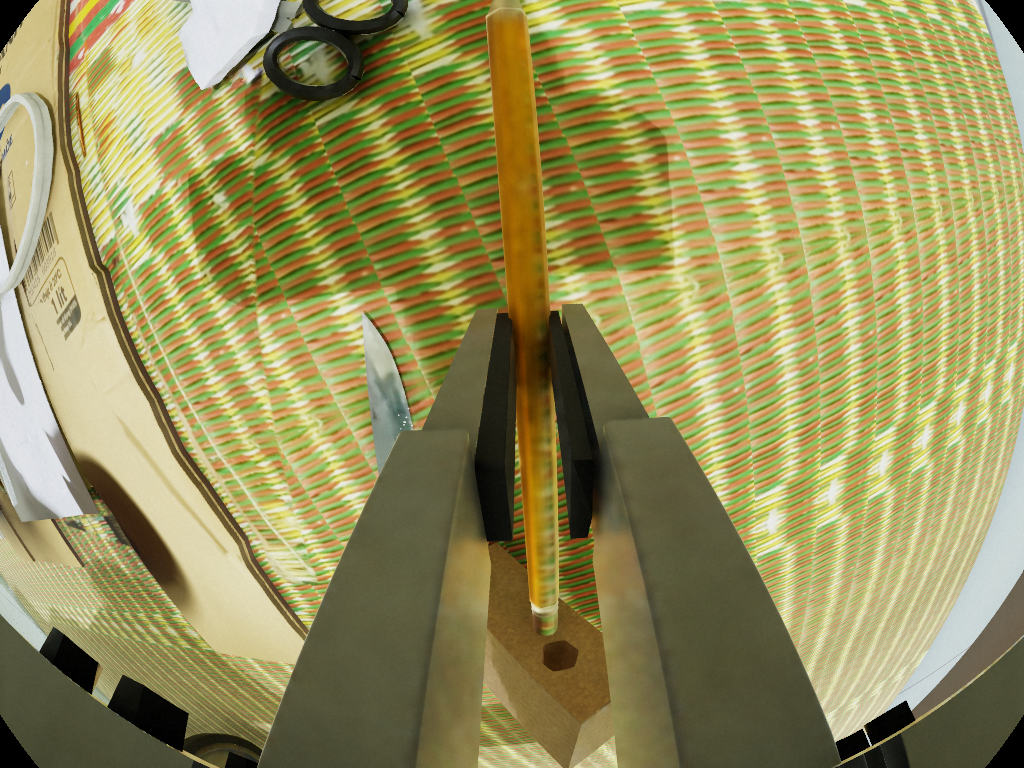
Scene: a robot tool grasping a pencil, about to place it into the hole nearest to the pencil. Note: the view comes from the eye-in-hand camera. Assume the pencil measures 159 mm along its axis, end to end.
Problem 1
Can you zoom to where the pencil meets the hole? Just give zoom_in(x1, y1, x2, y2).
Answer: zoom_in(440, 570, 630, 760)
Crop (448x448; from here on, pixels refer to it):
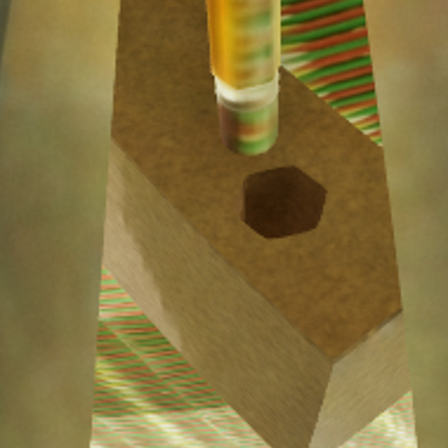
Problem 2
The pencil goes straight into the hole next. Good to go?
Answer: Not yet. Swing the pencil's rear end 3° to the right, pivoting on its leading end. Move the pencil 4.8 mm to the right and 5.8 mm further from the camera. Then guide it straight in.
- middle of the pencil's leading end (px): (249, 138)
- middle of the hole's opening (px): (280, 201)
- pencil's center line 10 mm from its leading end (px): (247, 88)
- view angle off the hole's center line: 33°
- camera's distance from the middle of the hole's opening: 14.9 cm
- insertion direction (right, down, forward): [0.02, 0.94, 0.35]
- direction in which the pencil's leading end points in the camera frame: [0.07, 0.94, 0.32]
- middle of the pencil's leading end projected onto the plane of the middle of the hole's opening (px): (242, 232)
